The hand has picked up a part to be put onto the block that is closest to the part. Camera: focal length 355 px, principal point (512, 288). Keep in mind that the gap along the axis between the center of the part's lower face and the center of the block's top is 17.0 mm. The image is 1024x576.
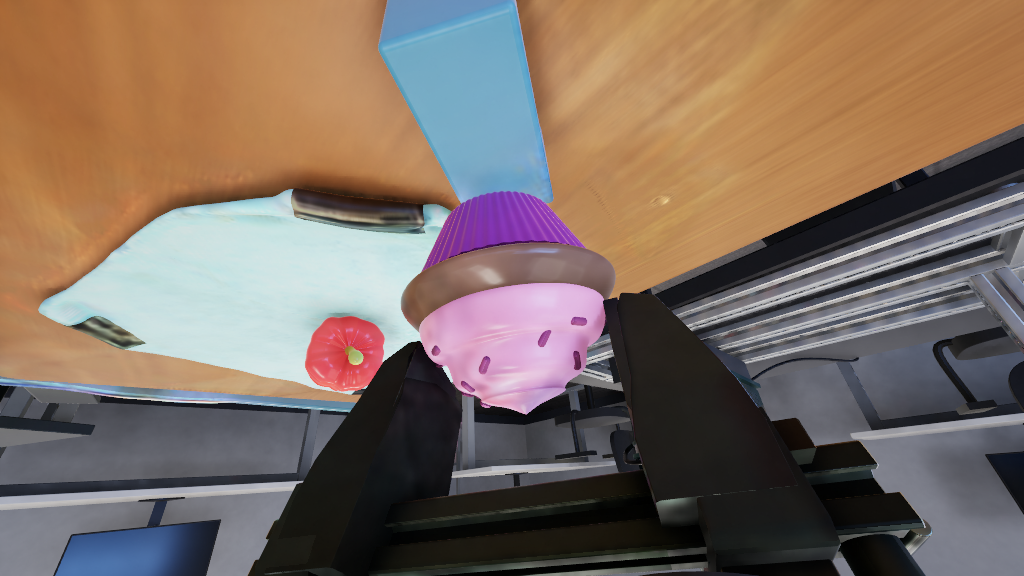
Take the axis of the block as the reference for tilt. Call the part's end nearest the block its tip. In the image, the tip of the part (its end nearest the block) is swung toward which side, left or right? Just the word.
left
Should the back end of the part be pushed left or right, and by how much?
Left, 4°
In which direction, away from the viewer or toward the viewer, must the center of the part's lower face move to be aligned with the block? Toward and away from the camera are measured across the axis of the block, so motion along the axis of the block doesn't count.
toward
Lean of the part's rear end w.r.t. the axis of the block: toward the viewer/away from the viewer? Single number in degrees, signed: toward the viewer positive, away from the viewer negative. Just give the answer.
-6
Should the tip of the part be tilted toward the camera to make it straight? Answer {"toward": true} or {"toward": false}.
{"toward": false}
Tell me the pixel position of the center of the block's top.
(485, 144)
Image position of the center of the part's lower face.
(498, 222)
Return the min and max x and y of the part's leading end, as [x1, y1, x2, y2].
[443, 186, 551, 248]
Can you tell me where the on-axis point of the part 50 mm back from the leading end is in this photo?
(524, 404)
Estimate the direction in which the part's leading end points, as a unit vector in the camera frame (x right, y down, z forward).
[-0.14, -0.91, 0.38]
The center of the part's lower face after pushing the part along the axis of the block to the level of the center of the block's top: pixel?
(495, 178)
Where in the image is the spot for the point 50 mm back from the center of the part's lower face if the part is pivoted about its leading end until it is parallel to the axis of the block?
(511, 403)
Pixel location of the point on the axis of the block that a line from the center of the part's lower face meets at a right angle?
(488, 190)
